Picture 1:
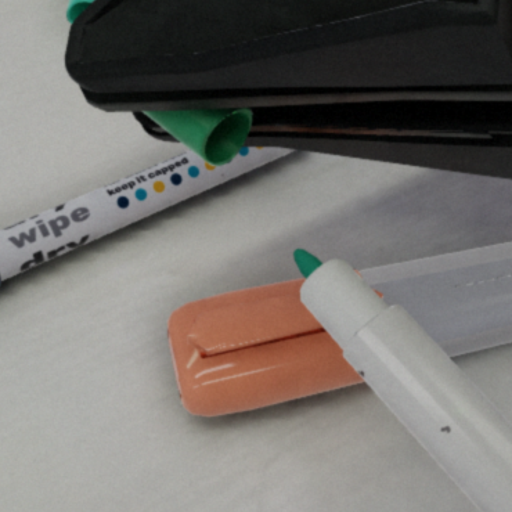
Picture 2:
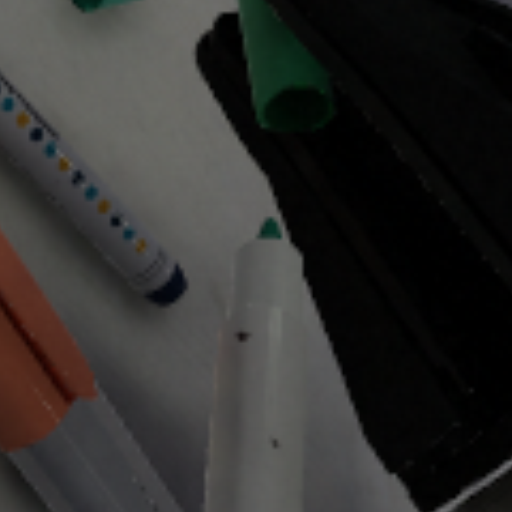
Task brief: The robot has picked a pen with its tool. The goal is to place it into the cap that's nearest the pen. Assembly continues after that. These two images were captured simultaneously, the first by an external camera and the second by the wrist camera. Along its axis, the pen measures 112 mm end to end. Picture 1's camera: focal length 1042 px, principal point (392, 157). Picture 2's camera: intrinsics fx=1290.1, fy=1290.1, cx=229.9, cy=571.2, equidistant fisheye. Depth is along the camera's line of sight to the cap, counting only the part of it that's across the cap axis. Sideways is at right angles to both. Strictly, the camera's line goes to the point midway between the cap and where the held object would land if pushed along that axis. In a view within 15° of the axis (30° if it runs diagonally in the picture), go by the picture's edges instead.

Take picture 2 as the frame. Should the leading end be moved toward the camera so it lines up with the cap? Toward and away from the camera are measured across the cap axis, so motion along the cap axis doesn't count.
no

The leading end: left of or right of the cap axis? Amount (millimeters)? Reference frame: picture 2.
left, 6.4 mm

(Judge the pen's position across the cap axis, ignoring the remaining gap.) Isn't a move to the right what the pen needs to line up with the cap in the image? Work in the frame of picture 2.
Yes

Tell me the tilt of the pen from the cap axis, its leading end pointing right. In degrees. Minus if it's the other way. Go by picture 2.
+10

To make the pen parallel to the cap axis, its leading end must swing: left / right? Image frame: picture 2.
left
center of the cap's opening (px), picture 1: (227, 137)
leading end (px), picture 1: (295, 250)
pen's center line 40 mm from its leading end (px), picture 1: (467, 439)
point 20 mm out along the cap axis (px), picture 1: (311, 202)
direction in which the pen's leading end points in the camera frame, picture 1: [-0.66, -0.66, 0.35]
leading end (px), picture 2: (270, 219)
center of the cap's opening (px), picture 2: (297, 109)
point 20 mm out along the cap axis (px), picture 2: (316, 213)
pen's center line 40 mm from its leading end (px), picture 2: (254, 480)
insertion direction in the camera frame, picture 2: [-0.11, -0.92, 0.37]
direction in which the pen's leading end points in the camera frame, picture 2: [0.06, -0.93, 0.37]
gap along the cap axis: 22.9 mm
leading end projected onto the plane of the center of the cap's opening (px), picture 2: (251, 98)
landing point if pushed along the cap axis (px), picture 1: (200, 173)
